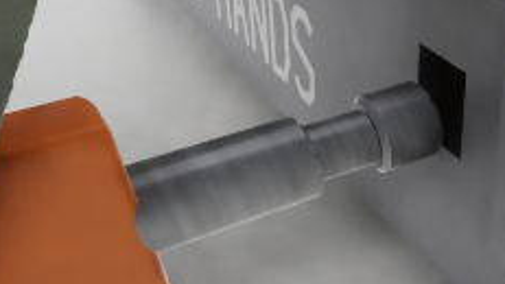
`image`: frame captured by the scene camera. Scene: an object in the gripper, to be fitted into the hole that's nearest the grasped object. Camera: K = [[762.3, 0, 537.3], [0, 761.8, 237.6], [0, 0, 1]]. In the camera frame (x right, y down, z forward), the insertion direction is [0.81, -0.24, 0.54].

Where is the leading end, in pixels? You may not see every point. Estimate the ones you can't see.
[425, 117]
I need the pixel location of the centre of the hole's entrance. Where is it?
[440, 101]
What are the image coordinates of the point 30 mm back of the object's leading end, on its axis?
[120, 216]
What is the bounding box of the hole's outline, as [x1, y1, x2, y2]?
[417, 42, 466, 160]
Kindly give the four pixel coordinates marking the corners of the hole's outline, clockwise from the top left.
[419, 42], [466, 72], [461, 160], [417, 125]
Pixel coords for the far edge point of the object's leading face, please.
[410, 119]
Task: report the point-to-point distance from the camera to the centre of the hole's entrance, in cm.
8.1 cm
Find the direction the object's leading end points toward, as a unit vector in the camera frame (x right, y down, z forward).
[0.80, -0.36, 0.48]
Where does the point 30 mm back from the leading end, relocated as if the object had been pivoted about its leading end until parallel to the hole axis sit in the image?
[105, 172]
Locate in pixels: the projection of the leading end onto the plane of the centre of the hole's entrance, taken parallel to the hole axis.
[437, 115]
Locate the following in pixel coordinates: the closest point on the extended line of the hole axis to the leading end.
[428, 103]
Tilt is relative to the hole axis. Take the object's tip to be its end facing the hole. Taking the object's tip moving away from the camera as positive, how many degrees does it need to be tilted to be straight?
2°
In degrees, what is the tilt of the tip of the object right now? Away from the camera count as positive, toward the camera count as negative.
-2°
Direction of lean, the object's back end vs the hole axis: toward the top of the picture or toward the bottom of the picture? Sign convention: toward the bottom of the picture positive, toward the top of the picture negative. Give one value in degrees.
7
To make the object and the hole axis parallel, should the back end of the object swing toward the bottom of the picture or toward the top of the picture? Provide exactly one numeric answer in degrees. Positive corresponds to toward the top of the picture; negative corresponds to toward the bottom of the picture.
7
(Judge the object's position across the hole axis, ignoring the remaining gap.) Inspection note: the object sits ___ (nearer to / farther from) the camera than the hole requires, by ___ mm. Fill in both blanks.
Farther from, 1.1 mm
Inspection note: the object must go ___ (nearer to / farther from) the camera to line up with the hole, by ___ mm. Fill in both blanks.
Nearer to, 1.1 mm
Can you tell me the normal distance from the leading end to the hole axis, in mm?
1.8 mm
